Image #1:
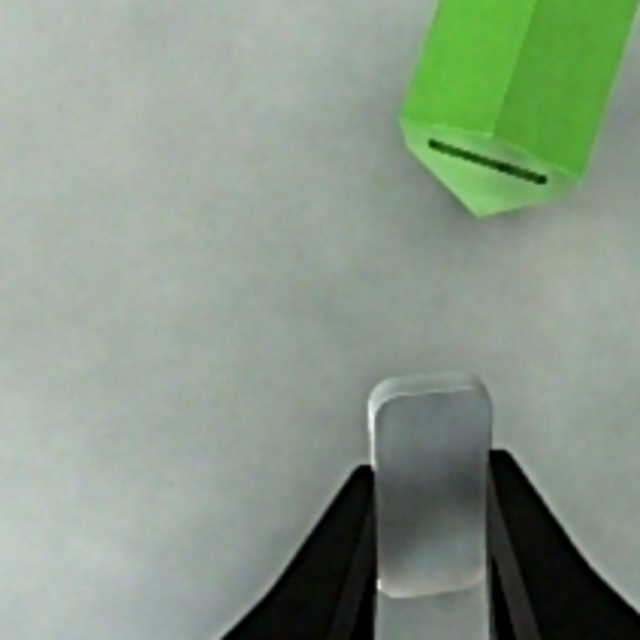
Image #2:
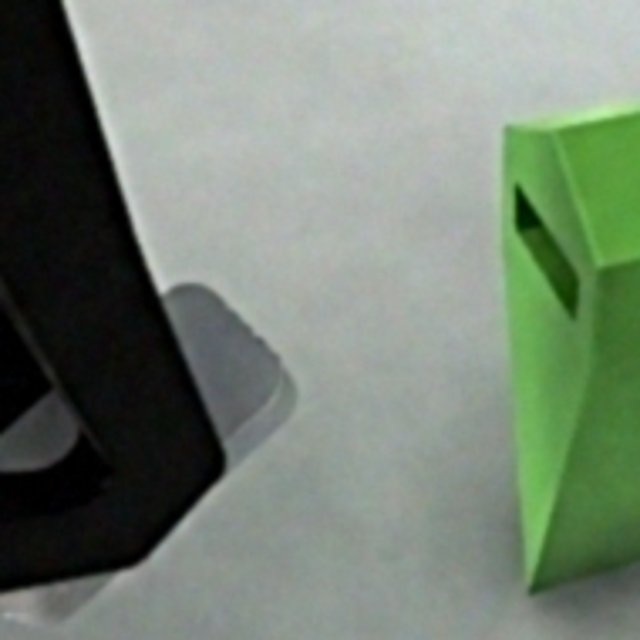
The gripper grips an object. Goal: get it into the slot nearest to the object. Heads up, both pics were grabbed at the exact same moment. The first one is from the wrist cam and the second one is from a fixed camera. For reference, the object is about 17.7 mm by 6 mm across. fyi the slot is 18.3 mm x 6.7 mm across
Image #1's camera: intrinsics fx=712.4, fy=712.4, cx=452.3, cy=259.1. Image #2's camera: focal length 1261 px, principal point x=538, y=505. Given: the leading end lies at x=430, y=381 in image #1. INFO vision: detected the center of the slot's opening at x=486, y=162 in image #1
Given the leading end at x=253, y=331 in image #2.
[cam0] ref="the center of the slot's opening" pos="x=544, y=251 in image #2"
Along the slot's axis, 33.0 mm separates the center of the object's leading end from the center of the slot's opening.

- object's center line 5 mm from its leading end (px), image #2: x=216, y=364

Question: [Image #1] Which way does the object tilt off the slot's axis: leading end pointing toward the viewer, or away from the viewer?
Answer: toward

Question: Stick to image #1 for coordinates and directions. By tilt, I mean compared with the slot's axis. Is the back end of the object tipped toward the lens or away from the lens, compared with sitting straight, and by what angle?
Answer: Away from the lens, 23°
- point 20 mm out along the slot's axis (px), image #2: x=369, y=291

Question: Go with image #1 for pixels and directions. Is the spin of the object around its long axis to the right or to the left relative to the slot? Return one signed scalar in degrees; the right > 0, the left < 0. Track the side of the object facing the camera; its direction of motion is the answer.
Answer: +16
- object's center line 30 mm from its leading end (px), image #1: x=431, y=550
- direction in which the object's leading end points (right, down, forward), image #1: [0.01, -0.95, -0.32]
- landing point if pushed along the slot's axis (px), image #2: x=552, y=262

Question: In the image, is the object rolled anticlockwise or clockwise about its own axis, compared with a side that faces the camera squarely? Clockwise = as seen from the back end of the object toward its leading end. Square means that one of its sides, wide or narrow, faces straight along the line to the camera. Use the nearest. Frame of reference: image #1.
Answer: clockwise
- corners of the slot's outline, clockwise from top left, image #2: x=515, y=179, x=579, y=277, x=576, y=326, x=513, y=227

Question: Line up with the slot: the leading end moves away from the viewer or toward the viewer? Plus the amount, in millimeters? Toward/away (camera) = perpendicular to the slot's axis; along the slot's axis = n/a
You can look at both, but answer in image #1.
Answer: 0 mm
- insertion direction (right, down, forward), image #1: [0.32, -0.95, 0.06]
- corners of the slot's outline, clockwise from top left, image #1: x=427, y=137, x=548, y=177, x=543, y=185, x=429, y=148

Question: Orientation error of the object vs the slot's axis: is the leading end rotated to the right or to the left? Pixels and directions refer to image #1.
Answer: left

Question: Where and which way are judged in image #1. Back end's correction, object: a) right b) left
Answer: b
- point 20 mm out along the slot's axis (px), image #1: x=444, y=291
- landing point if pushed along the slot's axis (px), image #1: x=501, y=167

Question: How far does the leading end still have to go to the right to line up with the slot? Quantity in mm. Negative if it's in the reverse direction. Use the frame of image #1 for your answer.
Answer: -2

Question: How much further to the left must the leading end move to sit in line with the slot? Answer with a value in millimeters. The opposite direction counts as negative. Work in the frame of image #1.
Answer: +2

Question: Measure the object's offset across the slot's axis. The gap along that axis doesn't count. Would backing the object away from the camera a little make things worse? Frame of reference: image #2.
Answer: No

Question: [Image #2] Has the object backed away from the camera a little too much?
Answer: No
